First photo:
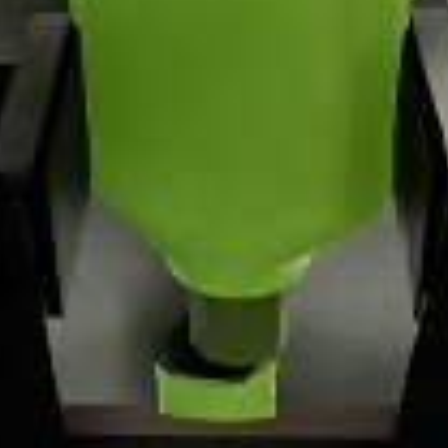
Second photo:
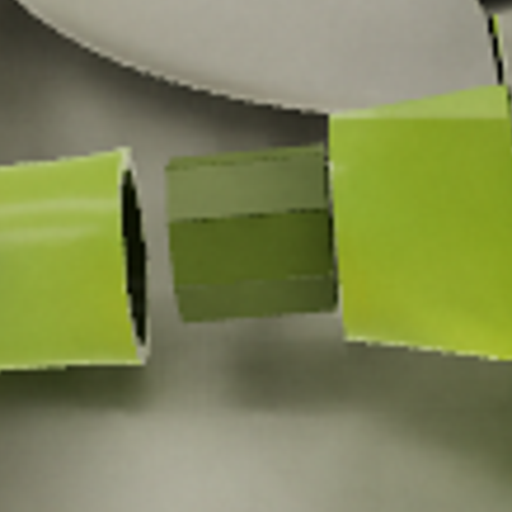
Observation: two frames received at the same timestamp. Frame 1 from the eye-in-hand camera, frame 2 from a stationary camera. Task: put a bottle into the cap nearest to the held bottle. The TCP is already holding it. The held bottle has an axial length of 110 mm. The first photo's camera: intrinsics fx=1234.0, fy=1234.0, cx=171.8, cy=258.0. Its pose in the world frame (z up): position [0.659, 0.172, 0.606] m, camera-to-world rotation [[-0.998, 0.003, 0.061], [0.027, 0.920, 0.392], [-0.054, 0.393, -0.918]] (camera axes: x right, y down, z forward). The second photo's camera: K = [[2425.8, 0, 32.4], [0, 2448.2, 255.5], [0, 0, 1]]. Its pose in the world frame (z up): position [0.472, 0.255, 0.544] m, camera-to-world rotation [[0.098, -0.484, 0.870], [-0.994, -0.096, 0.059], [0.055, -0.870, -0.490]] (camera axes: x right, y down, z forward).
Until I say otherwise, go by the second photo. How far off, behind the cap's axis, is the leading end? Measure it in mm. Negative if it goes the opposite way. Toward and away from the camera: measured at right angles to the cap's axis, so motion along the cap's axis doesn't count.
-4.7
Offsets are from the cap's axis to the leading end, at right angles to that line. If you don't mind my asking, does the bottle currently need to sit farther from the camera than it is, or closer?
farther
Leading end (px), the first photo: (239, 336)
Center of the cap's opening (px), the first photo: (216, 345)
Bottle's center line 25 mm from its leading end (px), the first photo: (237, 193)
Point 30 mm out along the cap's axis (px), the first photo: (212, 177)
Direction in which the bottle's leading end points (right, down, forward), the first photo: [0.04, 0.82, 0.57]
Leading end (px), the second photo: (176, 240)
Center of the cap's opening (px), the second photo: (134, 256)
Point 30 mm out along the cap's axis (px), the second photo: (471, 226)
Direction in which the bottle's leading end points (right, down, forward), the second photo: [-0.98, 0.08, 0.16]
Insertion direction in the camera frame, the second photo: [-0.98, 0.09, 0.16]
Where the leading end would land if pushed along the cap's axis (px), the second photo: (127, 244)
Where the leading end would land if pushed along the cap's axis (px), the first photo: (239, 358)
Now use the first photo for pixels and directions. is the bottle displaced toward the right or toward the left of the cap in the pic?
toward the right
